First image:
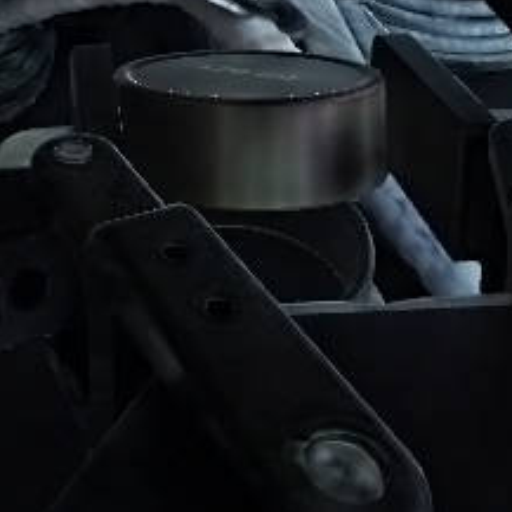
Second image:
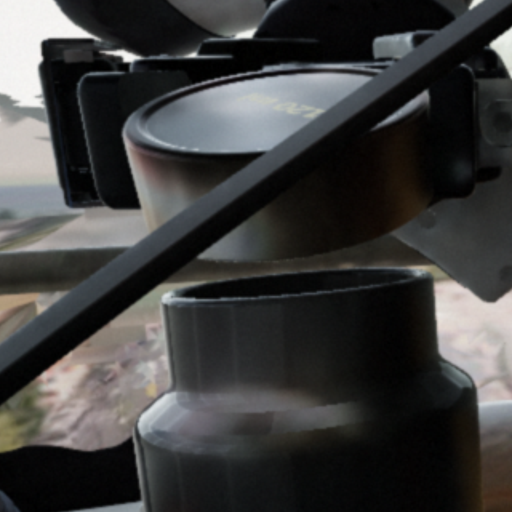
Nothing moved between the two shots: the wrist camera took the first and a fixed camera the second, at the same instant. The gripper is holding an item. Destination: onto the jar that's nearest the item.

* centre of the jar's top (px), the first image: (246, 229)
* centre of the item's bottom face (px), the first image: (248, 165)
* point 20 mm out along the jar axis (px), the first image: (251, 136)
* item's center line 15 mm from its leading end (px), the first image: (246, 80)
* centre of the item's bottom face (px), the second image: (297, 199)
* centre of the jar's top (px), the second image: (302, 280)
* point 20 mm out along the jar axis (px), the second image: (292, 163)
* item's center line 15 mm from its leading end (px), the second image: (282, 113)
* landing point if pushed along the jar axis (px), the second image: (304, 279)
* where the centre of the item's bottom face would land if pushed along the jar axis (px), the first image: (245, 229)

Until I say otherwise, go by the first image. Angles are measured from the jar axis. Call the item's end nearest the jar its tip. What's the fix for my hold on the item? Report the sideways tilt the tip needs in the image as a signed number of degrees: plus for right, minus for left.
-5°

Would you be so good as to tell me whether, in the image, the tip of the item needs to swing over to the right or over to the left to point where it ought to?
It needs to swing 5° over to the left.

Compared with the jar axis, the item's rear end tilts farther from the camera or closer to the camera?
farther

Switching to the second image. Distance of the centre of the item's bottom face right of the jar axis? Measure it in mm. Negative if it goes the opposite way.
0
